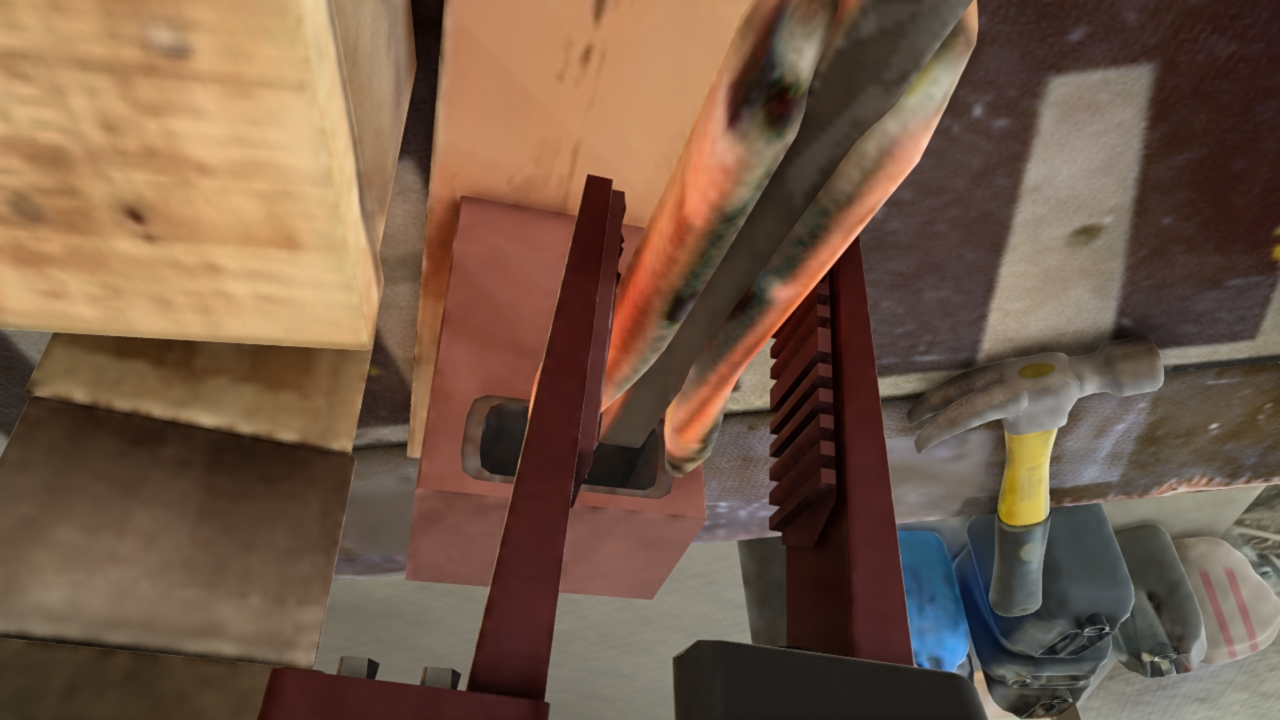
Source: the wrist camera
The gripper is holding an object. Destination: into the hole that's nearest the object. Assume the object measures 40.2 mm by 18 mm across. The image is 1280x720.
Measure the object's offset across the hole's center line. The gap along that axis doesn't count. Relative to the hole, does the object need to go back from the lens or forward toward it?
Forward toward the lens, 4 mm.

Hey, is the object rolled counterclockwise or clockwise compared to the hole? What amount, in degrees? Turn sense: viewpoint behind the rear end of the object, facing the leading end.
Clockwise, 2 degrees

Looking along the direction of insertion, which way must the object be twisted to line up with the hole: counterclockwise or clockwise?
counterclockwise

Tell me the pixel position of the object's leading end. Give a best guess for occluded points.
(613,429)

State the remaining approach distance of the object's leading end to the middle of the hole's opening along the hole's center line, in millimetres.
6 mm

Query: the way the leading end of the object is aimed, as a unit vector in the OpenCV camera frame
[-0.22, 0.38, 0.90]

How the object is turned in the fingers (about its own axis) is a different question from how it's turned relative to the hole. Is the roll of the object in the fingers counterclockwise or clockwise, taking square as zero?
Counterclockwise

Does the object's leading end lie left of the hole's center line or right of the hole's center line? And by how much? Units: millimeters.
Right, 7 mm

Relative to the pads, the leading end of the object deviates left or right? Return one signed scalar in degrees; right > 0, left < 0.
-1

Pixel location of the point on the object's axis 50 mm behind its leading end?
(670,339)

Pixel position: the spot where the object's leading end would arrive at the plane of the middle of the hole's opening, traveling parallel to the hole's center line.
(607,443)

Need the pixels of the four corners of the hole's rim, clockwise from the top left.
(484,400), (657,422), (660,492), (477,472)

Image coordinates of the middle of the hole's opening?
(572,446)

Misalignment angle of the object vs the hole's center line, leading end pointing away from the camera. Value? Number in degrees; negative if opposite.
14

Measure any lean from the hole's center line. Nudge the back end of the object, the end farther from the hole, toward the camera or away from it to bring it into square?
Away from it
